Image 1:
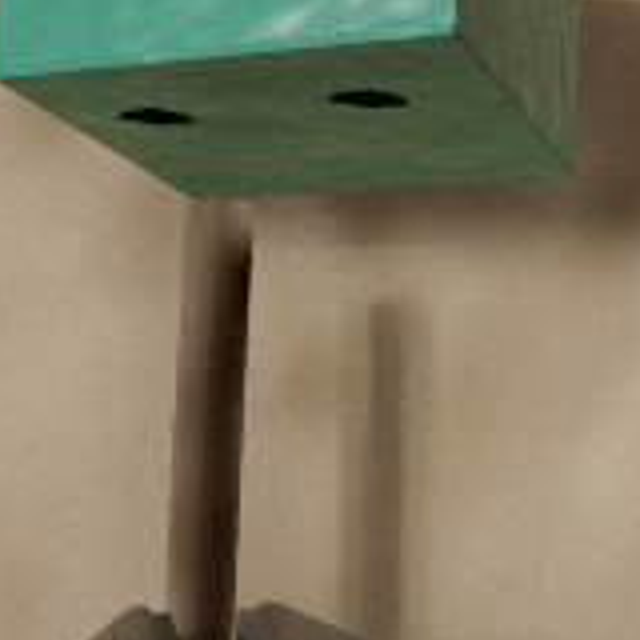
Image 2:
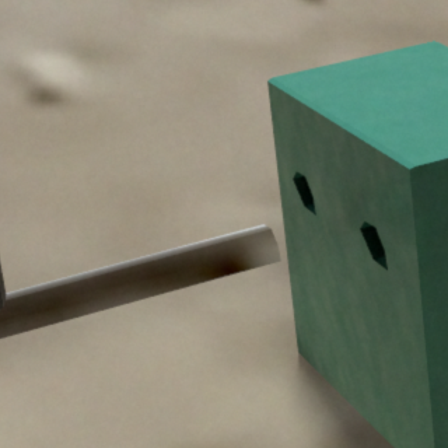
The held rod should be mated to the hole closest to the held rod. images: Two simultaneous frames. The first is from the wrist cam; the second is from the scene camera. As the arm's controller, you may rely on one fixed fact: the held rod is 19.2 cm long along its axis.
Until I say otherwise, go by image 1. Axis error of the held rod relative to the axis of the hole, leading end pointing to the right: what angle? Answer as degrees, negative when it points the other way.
0
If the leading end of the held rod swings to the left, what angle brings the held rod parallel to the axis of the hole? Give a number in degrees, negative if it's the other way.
0
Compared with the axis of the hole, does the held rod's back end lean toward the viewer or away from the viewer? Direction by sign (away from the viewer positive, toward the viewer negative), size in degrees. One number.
1
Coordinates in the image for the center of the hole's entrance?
(152, 117)
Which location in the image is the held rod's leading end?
(222, 202)
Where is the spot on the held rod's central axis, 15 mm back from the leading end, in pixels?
(210, 419)
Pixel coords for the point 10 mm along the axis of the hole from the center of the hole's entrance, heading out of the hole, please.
(144, 260)
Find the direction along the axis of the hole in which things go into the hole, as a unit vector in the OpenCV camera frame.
[0.05, -0.99, 0.11]
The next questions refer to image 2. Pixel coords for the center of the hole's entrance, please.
(303, 190)
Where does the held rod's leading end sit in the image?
(272, 242)
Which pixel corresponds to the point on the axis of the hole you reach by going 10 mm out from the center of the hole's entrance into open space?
(209, 214)
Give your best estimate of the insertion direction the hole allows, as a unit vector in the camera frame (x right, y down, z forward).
[0.93, -0.20, 0.31]
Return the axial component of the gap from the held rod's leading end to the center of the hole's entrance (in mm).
5.5 mm
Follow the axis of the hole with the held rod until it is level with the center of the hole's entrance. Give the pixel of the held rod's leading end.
(324, 228)
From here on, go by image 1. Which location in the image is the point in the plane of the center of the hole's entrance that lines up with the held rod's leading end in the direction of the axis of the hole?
(226, 123)
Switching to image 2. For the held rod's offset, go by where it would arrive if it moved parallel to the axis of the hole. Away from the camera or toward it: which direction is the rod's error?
Toward the camera.
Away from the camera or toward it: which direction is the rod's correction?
Away from the camera.
